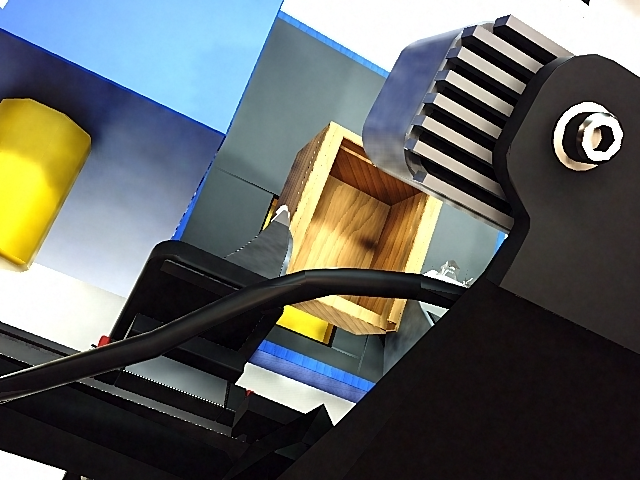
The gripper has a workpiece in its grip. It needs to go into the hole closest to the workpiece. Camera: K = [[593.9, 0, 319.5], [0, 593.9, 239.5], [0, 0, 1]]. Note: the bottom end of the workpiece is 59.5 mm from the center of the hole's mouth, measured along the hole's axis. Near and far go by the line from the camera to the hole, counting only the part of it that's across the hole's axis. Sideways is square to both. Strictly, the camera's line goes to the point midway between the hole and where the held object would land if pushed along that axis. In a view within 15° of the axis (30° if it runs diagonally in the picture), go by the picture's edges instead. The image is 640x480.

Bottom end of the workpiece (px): [326, 242]
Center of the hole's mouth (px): [302, 269]
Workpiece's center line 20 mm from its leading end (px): [348, 233]
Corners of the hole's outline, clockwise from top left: [274, 194], [363, 236], [330, 347], [232, 307]
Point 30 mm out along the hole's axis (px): [327, 256]
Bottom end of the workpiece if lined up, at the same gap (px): [359, 239]
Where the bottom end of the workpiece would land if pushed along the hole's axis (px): [274, 273]
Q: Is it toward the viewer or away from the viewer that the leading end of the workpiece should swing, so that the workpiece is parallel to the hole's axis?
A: Toward
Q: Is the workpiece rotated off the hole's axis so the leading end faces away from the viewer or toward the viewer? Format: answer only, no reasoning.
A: Away
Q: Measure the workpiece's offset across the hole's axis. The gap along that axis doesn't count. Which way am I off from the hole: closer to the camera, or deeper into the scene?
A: Closer to the camera.
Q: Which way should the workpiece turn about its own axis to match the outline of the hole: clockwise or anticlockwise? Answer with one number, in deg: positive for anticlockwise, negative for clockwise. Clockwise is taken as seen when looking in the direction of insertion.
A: 1
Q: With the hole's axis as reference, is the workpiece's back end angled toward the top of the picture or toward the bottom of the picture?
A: Down
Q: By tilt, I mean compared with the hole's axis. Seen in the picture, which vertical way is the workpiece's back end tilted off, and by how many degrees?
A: Down, 3°
